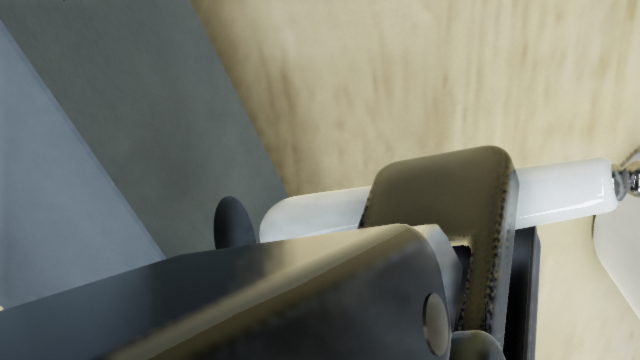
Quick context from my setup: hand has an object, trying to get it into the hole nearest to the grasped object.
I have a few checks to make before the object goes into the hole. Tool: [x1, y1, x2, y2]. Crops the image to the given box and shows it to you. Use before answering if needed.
[110, 80, 390, 360]
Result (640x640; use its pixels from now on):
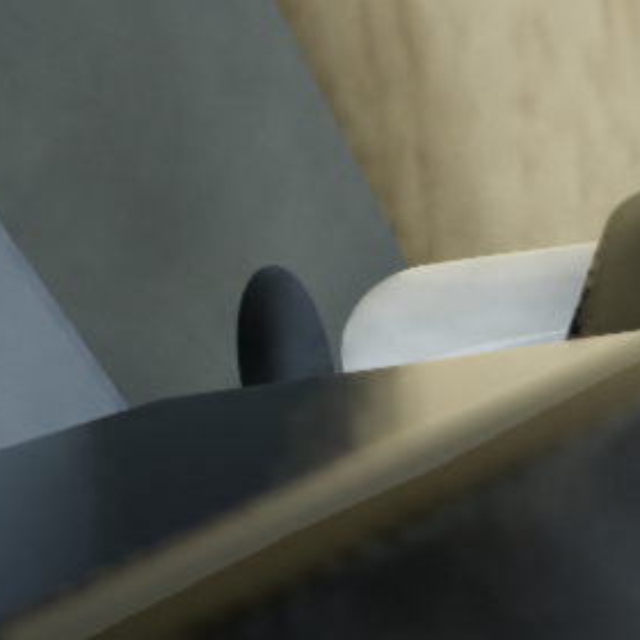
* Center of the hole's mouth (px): x=289, y=370
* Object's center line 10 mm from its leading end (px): x=460, y=346
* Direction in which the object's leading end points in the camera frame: [-0.88, 0.17, 0.45]
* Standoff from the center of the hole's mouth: 8.9 mm
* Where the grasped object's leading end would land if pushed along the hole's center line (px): x=255, y=378
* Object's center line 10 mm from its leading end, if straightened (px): x=467, y=344
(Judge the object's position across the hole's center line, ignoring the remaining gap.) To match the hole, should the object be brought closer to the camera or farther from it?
Farther
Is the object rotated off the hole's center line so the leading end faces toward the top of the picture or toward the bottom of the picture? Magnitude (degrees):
0°
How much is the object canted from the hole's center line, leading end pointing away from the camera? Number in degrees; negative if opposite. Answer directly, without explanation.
8
